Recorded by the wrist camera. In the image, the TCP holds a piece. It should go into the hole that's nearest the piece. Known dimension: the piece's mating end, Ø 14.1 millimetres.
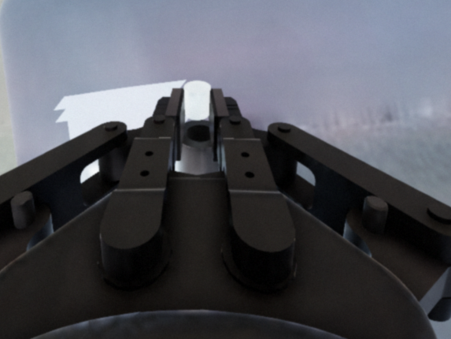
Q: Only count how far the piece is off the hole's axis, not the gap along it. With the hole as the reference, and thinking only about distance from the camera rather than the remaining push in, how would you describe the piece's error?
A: Further from the camera than the target
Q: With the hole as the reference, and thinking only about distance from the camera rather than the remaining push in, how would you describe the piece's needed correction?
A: Closer to the camera
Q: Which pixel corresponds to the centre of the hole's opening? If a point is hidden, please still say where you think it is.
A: (200, 132)
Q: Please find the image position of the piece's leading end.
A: (197, 114)
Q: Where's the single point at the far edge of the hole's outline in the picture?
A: (200, 124)
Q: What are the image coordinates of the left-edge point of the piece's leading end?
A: (184, 114)
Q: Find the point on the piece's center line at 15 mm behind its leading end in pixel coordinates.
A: (197, 90)
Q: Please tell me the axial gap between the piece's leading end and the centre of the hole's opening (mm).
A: 7 mm
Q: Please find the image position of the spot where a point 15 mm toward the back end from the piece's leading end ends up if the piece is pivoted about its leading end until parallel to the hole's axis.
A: (197, 90)
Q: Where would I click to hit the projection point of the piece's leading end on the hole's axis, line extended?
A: (200, 122)
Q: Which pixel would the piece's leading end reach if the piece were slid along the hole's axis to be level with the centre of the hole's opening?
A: (197, 124)
